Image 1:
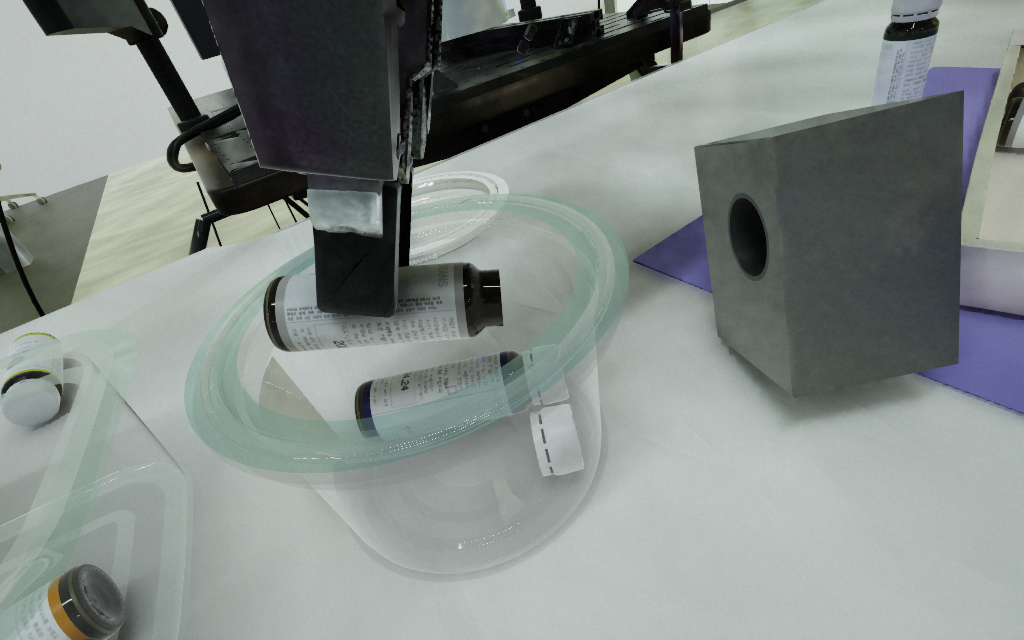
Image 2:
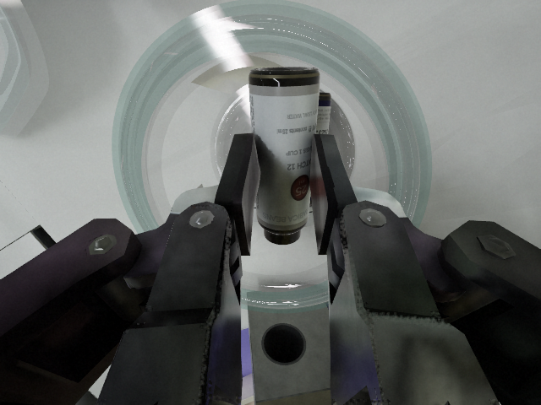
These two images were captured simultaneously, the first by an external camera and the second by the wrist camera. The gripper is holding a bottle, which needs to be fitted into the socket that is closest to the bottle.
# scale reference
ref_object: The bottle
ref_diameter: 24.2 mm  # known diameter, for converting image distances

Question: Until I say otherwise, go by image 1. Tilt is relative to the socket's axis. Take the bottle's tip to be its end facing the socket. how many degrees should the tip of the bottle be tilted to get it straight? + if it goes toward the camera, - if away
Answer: +4°
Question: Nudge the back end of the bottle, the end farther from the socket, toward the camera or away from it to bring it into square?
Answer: Away from it
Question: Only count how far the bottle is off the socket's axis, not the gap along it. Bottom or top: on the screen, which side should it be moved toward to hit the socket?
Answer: top
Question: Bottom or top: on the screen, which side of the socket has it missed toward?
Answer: bottom
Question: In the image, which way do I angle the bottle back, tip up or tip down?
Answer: Tip up
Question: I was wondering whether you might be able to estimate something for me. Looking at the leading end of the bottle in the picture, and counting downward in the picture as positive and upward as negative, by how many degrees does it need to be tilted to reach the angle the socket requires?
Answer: -9°
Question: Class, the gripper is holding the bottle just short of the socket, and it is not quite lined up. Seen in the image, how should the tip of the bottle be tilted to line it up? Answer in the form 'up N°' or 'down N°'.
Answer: up 9°
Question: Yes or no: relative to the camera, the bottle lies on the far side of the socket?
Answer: No
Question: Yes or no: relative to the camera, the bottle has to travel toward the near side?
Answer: No
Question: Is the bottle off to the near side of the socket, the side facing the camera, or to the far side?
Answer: near
